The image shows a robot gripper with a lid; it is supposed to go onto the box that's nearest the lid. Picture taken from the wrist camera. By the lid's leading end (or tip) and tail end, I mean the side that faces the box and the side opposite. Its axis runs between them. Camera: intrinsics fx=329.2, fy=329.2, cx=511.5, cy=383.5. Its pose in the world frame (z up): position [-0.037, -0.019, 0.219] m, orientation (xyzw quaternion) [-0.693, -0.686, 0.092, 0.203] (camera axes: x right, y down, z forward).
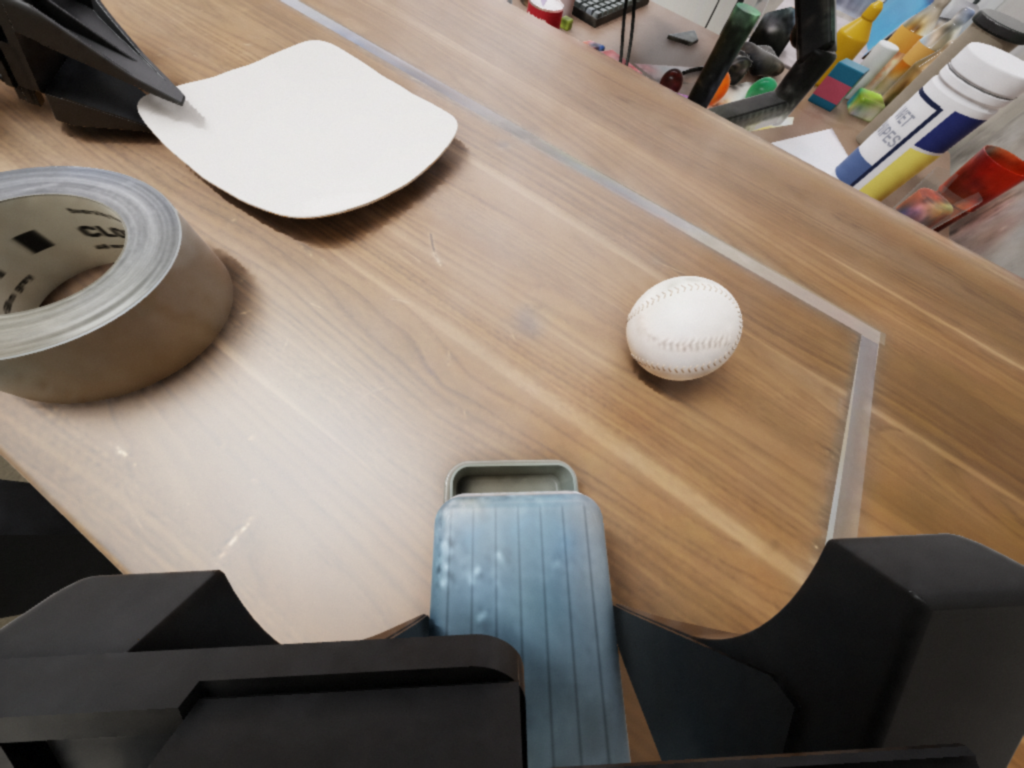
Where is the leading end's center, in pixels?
[521, 633]
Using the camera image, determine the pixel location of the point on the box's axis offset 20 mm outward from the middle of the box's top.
[526, 579]
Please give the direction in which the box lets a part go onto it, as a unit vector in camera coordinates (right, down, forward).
[-0.15, 0.41, 0.90]
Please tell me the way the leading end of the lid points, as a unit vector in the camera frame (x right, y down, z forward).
[0.00, 0.35, 0.94]
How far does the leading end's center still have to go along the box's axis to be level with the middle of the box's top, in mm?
Can't tell exactly from nearly end-on: roughly 8 to 29 mm. A side view would settle it.
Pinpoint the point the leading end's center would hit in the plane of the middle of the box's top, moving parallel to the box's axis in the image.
[515, 623]
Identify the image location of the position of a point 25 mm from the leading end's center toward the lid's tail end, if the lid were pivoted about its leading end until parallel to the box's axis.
[533, 651]
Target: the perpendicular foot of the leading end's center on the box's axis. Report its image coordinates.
[525, 579]
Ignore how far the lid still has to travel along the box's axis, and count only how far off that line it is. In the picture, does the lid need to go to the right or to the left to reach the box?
It needs to go to the right.
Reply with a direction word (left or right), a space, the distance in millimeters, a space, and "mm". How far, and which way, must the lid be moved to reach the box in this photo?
right 2.2 mm
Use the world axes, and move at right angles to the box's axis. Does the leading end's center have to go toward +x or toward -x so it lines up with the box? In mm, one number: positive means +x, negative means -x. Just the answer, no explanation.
-20.6
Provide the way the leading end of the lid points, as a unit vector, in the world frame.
[-0.06, 0.15, -0.99]
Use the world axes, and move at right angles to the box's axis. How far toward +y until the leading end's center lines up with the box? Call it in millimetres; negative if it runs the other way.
3.1
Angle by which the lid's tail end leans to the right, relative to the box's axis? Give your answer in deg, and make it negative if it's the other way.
-9
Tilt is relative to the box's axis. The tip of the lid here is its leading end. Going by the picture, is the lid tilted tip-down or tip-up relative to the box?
tip-up
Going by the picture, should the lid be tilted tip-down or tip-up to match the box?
tip-down
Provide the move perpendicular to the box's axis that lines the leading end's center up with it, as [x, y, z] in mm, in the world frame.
[-20.6, 3.1, 0.0]
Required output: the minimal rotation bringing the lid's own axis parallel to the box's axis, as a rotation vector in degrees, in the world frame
[-9, -3, 0]
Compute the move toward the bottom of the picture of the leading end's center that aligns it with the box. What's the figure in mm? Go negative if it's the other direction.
-20.8
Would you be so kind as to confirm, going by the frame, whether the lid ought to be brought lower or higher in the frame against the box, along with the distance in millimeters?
Higher, 20.8 mm
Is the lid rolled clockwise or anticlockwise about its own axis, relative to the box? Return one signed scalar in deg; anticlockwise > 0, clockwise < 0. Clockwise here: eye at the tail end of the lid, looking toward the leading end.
-1
